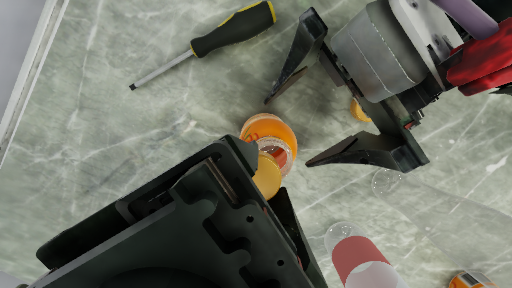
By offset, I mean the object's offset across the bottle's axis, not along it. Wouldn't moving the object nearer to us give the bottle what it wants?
Yes
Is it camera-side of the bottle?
No.
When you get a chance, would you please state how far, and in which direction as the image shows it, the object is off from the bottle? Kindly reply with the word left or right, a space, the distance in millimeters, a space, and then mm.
left 15 mm
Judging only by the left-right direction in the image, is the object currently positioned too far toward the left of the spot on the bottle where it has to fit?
Yes
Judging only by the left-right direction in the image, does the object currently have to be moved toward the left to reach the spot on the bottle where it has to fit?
No
